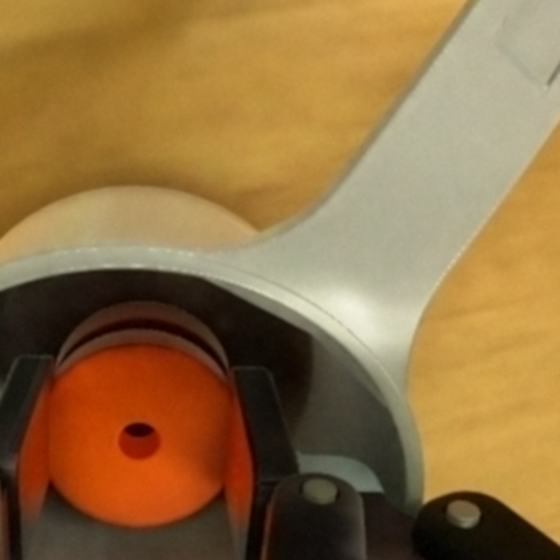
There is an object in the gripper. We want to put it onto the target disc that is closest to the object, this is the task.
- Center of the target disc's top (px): [141, 405]
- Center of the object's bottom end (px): [139, 419]
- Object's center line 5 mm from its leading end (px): [138, 430]
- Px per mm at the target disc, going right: 5.1
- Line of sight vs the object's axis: 23°
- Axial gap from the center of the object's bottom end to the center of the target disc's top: 6 mm
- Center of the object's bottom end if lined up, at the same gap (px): [141, 419]
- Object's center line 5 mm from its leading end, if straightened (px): [139, 433]
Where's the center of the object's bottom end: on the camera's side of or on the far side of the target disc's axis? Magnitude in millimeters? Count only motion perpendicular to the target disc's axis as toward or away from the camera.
0 mm
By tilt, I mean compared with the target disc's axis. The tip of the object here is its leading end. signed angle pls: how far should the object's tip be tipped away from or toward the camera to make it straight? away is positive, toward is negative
-7°
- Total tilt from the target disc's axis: 7°
